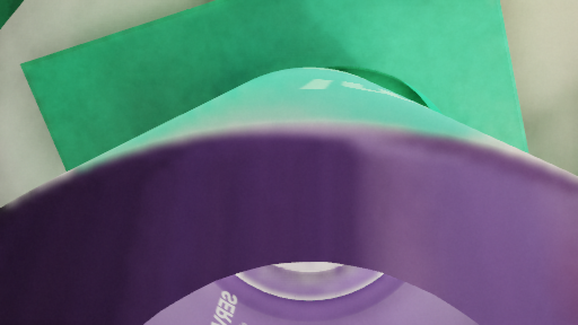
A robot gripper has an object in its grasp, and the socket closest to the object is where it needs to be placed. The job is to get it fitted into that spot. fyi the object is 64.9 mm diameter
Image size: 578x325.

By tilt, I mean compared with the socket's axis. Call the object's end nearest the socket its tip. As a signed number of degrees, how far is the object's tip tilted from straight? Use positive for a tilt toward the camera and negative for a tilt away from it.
-3°
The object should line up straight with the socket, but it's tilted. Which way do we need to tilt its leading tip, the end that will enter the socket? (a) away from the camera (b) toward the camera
b
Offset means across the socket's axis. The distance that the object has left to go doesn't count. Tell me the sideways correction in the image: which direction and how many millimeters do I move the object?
Right, 8.0 mm
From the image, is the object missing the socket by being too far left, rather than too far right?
Yes
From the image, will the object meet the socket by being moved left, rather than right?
No
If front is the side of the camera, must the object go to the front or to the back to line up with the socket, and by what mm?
To the back, 3.1 mm.
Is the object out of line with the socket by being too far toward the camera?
Yes
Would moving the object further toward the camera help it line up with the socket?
No
